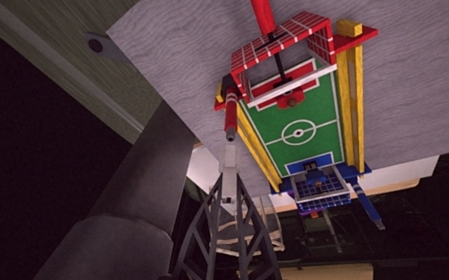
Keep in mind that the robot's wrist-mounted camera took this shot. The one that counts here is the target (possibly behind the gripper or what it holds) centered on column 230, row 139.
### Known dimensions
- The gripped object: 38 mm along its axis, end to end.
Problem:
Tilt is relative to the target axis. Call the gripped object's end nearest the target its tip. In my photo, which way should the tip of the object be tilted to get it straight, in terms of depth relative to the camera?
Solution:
Away from the camera
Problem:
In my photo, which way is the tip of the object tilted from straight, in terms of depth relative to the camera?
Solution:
Toward the camera
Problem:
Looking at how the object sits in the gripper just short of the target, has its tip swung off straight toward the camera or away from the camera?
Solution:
Its tip has swung 14° toward the camera.
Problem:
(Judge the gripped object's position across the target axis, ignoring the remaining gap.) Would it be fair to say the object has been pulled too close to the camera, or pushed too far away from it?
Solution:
pulled
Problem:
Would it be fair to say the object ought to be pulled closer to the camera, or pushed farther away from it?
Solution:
pushed
